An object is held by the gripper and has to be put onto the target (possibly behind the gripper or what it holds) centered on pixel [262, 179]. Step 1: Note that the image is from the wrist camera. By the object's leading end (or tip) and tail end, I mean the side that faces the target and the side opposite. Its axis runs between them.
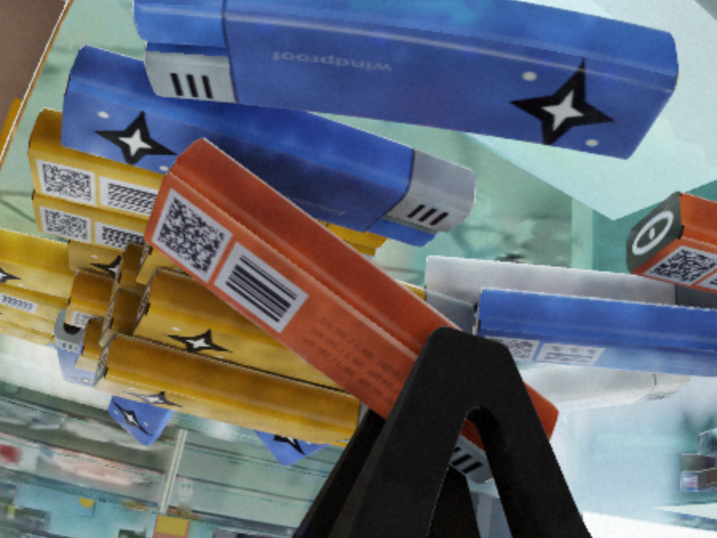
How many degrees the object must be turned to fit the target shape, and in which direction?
2.0° clockwise
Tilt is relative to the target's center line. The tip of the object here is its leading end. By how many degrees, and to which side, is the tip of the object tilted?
21.0° to the right
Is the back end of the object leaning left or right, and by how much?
Left, 21.0°
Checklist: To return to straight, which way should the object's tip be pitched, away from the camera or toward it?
The tip should be pitched 19.6° toward the camera.
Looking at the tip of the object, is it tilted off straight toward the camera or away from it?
Away
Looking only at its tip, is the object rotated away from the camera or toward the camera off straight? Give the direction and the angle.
Away from the camera, 19.6°
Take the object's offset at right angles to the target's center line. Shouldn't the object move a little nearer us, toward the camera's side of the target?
Yes
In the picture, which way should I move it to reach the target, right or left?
left
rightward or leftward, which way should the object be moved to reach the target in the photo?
leftward
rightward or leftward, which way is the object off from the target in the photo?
rightward
